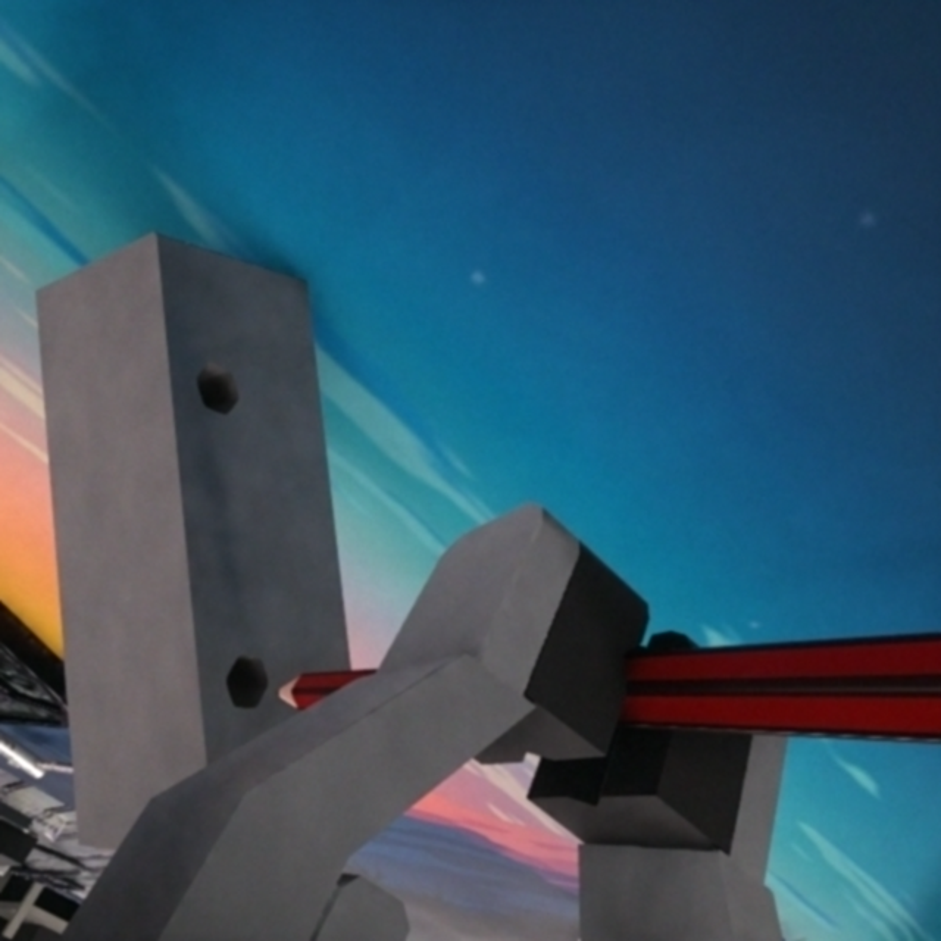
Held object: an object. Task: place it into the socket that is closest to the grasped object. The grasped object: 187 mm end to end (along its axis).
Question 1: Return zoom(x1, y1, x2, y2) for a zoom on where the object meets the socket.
zoom(190, 580, 440, 830)
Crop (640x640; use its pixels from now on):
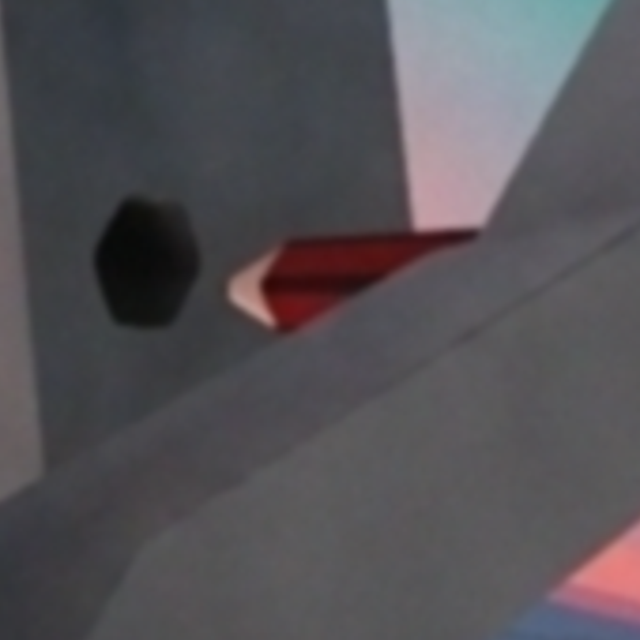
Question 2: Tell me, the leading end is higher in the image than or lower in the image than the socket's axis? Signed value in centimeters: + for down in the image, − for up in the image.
0.23
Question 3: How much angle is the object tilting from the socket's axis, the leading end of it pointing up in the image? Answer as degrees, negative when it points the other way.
0
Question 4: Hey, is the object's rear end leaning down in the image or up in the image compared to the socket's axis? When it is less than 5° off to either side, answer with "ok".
ok
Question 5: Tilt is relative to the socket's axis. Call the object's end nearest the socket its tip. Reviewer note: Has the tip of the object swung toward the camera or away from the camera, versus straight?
The tip has swung 27° away from the camera.
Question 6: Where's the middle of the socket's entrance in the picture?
[148, 260]
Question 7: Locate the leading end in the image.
[224, 288]
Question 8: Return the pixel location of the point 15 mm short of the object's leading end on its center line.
[289, 287]
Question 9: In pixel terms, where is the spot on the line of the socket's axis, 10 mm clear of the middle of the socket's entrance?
[238, 257]
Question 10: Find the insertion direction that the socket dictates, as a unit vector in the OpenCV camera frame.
[-0.84, 0.16, 0.51]
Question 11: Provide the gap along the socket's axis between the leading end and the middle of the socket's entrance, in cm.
0.84
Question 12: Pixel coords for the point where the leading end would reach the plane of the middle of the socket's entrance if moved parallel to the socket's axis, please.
[148, 290]
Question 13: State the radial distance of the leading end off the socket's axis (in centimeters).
0.23
